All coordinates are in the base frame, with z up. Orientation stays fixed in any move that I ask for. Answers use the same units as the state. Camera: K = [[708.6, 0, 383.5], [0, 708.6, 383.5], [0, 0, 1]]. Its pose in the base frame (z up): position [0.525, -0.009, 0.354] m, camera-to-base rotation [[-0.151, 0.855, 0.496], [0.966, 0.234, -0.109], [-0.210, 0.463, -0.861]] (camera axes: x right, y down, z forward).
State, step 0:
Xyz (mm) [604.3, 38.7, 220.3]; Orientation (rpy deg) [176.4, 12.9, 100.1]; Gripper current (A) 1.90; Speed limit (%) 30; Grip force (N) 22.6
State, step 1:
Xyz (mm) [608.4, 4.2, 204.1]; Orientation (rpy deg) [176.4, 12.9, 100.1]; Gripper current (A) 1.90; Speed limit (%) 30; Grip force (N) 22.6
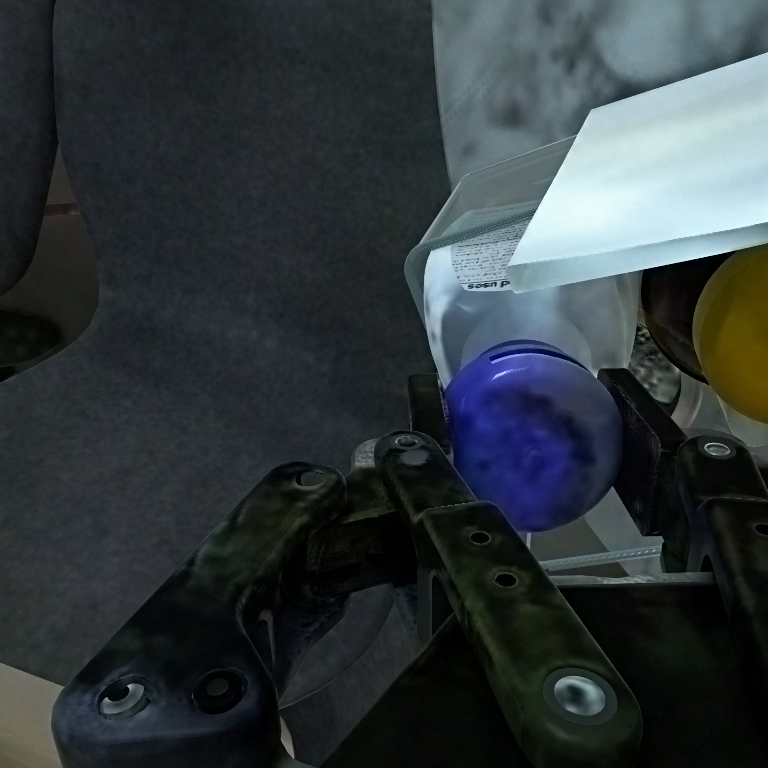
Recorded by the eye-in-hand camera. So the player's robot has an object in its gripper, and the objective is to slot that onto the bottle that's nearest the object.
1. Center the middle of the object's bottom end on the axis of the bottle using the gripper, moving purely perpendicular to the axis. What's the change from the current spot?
[0.3, 0.0, 0.0]
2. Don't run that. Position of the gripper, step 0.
[604.3, 38.7, 220.3]
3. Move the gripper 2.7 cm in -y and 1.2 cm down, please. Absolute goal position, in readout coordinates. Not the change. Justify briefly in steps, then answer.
Now at [608.4, 4.2, 204.1]
Move by [0.0, -27.0, -12.0]
x: 608.4 + 0.0 = 608.4
y: 4.2 - 27.0 = -22.8
z: 204.1 - 12.0 = 192.1
Answer: [608.4, -22.8, 192.1]
